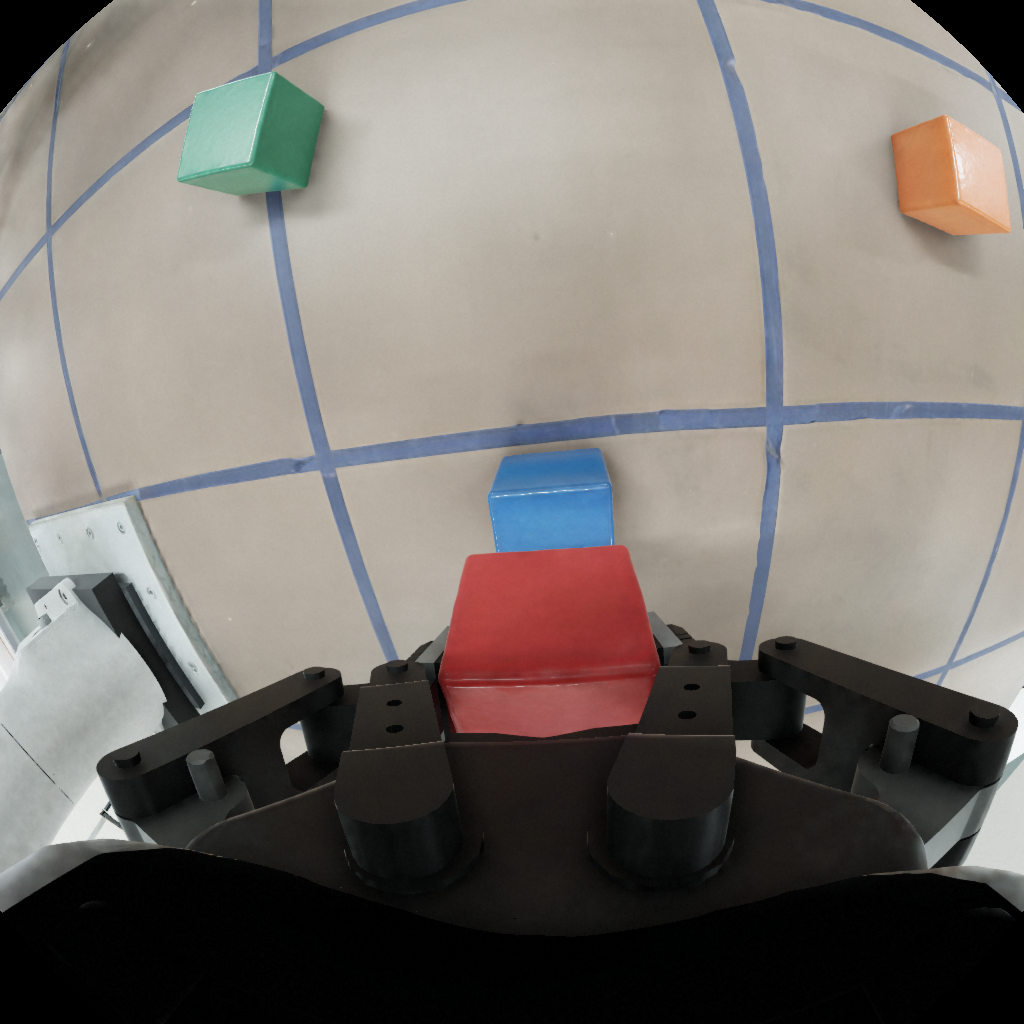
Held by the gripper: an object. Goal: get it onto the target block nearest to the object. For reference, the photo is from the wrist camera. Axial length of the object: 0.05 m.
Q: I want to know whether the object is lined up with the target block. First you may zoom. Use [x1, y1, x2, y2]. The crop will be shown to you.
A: [340, 390, 700, 750]
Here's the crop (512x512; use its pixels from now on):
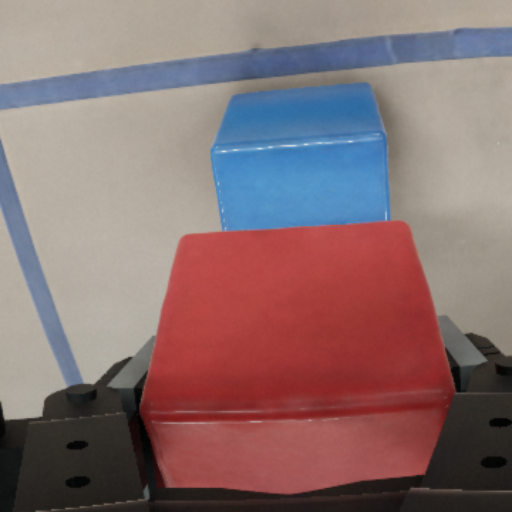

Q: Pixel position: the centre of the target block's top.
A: [304, 222]

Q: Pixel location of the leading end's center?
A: [299, 309]

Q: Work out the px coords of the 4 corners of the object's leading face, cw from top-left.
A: [178, 229], [408, 214], [399, 373], [210, 383]

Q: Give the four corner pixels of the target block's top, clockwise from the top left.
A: [207, 151], [386, 135], [391, 286], [233, 296]

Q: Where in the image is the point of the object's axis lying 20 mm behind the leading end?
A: [301, 373]

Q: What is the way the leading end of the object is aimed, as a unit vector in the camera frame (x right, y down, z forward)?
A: [0.05, -0.49, 0.87]

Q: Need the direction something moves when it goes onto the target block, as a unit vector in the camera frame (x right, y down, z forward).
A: [0.10, -0.42, 0.90]

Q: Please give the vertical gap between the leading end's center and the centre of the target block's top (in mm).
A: 41.4

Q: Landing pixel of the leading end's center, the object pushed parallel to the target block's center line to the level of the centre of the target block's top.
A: [303, 222]

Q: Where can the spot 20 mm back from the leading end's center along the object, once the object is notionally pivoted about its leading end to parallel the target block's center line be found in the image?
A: [296, 367]

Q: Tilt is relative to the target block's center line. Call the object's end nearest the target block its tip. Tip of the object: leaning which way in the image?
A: Left

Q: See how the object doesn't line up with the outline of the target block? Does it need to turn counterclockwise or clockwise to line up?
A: counterclockwise

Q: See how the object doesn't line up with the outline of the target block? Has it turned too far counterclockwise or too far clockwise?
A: clockwise

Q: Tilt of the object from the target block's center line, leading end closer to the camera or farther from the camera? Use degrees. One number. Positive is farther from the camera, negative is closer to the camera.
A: -4

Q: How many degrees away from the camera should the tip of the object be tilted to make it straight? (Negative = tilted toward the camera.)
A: 4°
